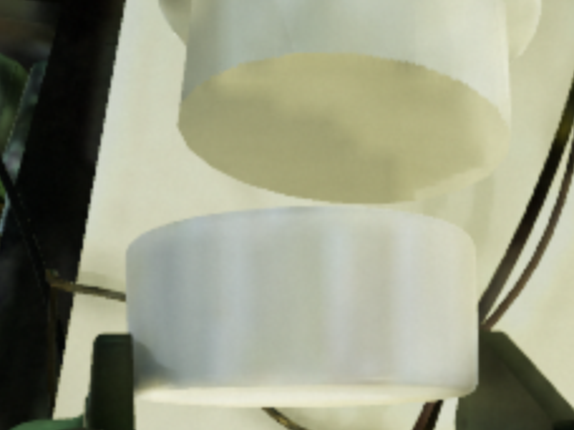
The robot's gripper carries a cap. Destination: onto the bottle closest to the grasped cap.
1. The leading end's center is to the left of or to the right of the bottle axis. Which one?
Left
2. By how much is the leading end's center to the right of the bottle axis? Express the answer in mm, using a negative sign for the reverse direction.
-6
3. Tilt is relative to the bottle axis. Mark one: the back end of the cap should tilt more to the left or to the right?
left
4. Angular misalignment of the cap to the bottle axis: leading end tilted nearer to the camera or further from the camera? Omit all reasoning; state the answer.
Nearer
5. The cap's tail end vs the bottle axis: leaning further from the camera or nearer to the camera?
Further
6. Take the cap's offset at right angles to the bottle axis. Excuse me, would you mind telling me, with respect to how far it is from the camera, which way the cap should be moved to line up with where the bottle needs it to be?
Nearer the camera
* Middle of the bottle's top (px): (344, 140)
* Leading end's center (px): (299, 247)
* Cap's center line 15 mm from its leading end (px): (301, 331)
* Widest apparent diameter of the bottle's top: 333 px
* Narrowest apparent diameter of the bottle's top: 149 px
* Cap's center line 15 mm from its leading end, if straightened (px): (292, 329)
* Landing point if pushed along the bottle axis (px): (305, 178)
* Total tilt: 10 degrees
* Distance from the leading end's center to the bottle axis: 18 mm
